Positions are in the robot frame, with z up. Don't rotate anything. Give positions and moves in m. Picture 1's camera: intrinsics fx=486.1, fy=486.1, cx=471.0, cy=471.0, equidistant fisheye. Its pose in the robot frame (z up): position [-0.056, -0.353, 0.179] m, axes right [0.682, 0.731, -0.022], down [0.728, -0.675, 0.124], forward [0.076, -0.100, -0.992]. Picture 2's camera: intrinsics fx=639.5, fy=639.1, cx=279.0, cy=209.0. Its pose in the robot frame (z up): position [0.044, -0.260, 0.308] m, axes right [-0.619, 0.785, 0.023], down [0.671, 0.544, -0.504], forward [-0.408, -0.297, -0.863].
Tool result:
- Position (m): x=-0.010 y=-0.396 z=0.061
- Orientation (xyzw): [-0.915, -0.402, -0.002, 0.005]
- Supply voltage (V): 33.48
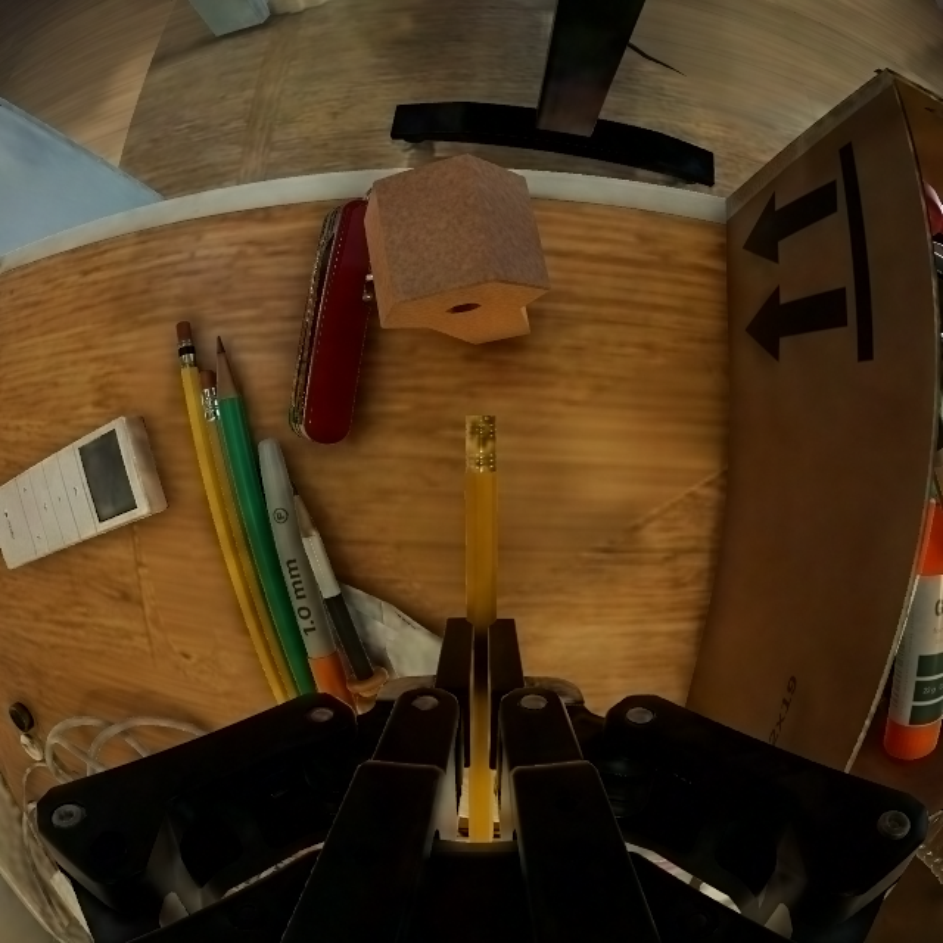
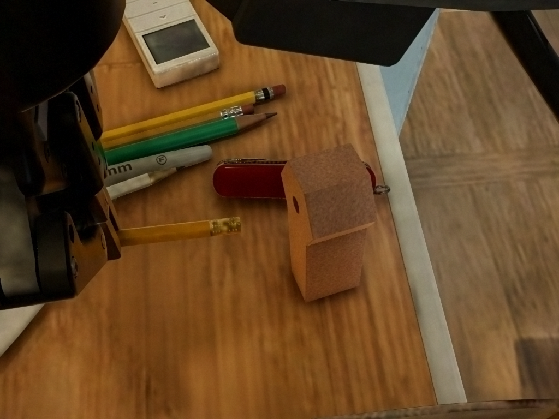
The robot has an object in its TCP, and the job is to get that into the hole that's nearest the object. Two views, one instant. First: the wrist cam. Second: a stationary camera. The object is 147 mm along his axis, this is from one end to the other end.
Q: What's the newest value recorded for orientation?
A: [-0.915, -0.402, -0.002, 0.005]

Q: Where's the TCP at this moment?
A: x=-0.010 y=-0.396 z=0.061

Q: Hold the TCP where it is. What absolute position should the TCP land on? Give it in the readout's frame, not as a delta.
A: x=-0.010 y=-0.396 z=0.061
